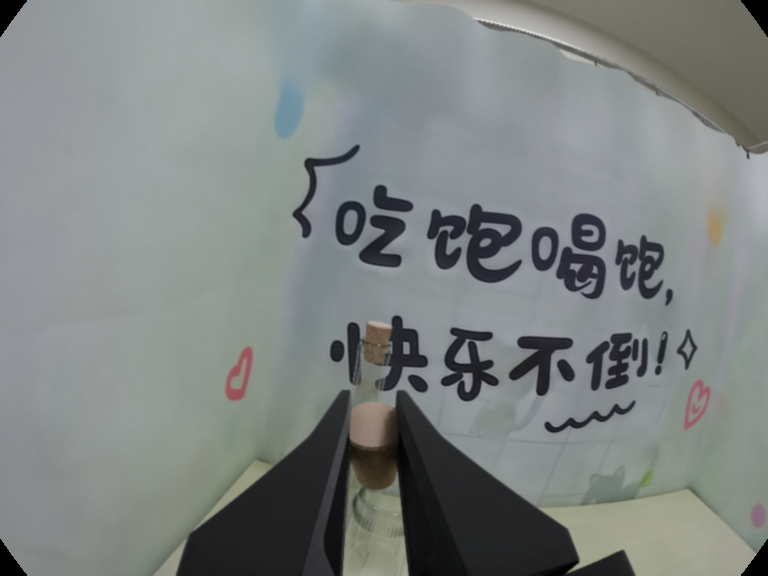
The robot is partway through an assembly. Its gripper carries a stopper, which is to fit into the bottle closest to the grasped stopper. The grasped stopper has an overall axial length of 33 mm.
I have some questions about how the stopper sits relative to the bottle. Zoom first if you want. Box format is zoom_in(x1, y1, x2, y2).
zoom_in(260, 380, 430, 550)
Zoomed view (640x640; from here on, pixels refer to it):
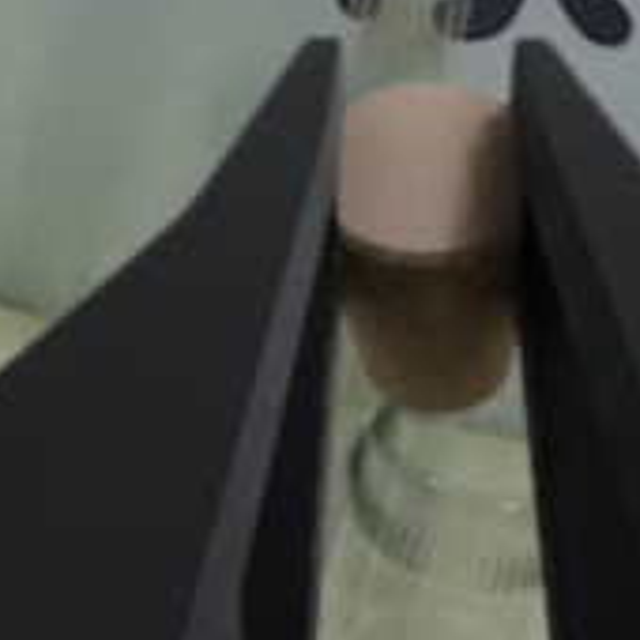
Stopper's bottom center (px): (438, 354)
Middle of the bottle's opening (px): (499, 421)
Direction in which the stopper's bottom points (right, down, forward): [0.01, 0.91, 0.41]
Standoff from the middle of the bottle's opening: 6 mm
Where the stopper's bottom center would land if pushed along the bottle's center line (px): (428, 397)
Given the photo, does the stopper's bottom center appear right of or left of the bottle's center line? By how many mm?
8 mm left
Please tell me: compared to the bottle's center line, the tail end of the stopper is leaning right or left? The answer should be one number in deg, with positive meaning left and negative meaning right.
7
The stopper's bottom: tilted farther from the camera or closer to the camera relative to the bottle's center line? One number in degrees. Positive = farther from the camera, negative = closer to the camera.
21
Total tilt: 22 degrees
